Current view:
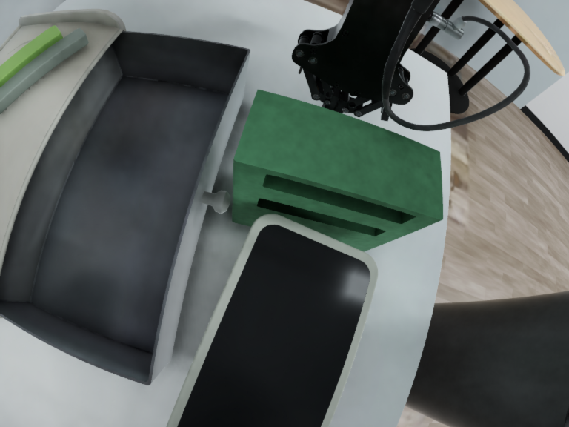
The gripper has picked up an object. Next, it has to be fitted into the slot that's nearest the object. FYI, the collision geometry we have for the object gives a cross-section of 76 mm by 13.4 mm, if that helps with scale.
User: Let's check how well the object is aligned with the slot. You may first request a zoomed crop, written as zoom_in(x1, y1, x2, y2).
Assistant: zoom_in(150, 97, 480, 427)
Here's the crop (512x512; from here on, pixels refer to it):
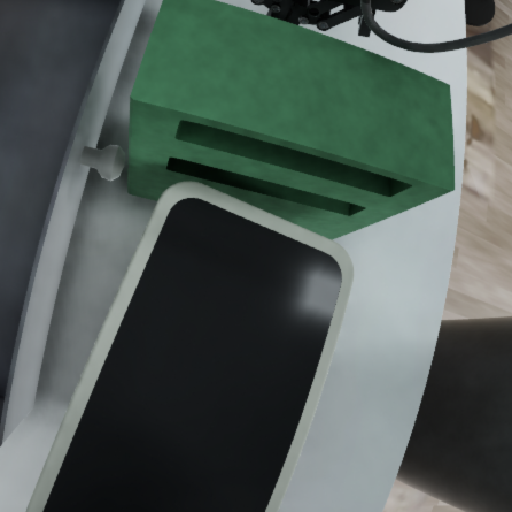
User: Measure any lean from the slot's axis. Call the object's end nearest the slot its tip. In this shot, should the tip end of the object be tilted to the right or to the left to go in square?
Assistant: It should be tilted to the left.
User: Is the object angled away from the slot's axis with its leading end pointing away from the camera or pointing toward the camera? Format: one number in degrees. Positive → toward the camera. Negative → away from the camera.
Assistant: -8
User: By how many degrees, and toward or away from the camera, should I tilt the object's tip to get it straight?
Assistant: 8 degrees, toward the camera.
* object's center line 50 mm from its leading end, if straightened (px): [240, 354]
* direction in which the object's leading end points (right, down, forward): [0.35, -0.84, 0.43]
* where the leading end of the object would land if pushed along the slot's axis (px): [270, 189]
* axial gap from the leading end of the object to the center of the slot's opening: 11.3 mm
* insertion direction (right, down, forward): [0.20, -0.93, 0.33]
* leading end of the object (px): [265, 218]
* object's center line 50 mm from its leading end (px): [219, 348]
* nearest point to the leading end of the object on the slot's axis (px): [263, 217]
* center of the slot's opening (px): [268, 188]
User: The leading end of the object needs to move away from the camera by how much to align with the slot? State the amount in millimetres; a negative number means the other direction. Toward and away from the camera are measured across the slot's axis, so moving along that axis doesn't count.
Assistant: -0.3
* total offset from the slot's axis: 0.6 mm
